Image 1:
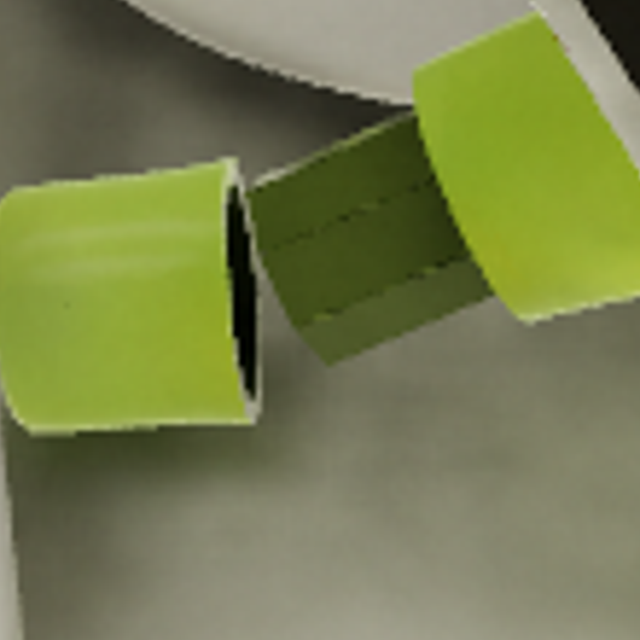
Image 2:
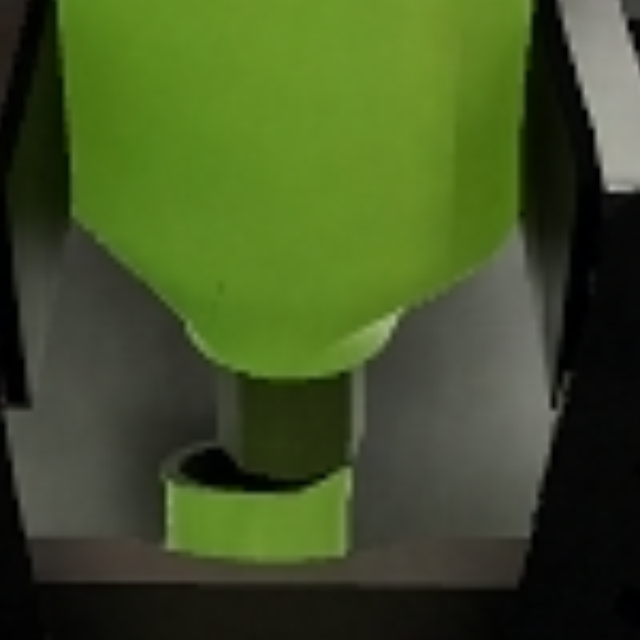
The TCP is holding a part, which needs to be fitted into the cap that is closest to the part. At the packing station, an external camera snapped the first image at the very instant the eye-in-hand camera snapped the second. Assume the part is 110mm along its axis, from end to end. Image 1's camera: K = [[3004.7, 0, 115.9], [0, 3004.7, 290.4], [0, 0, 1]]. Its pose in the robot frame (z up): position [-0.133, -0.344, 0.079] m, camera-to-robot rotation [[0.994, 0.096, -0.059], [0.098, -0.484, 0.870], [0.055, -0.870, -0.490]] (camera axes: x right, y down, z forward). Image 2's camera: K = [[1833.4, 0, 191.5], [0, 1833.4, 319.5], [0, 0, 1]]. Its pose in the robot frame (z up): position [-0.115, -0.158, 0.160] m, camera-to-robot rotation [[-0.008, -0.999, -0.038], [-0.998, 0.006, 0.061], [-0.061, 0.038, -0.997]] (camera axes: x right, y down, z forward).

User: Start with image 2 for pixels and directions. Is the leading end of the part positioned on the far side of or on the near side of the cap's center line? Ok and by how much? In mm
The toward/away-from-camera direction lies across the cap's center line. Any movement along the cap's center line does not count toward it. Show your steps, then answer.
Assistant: Image 2: leading end at (291, 435), cap at (257, 466)
Image 1: leading end at (293, 271), cap at (242, 291)
Let g be the gap along the axis, d the offset away from image 2's camera, and s the offset to the right in image 2
s ≈ 3.5 mm
In image 2 it looks 3.0 mm out along the axis: 0.95 g + 0.32 d = 3.0
In image 1 it looks -1.1 mm across the axis (down is positive): 0.87 d + 0.49 s = -1.1
Solving: g = 4.2 mm, d = -3.2 mm
Answer: Near side, 3.2 mm
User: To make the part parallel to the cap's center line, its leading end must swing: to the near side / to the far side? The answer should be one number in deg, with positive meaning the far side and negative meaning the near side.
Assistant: -21
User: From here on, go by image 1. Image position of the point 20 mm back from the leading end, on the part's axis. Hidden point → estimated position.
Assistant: (550, 159)
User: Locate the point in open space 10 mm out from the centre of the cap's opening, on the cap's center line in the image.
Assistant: (379, 279)
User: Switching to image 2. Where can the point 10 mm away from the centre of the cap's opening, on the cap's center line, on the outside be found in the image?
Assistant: (255, 372)
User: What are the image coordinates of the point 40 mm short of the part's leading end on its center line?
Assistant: (288, 77)
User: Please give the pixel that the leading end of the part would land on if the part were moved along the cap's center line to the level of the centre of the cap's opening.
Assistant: (291, 476)
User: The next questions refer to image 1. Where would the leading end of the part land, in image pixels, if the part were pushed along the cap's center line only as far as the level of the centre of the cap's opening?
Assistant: (233, 276)
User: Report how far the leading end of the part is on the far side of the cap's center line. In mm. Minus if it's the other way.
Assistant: -4.7
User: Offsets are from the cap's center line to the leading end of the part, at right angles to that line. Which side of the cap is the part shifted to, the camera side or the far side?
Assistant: The camera side, 4.7 mm.
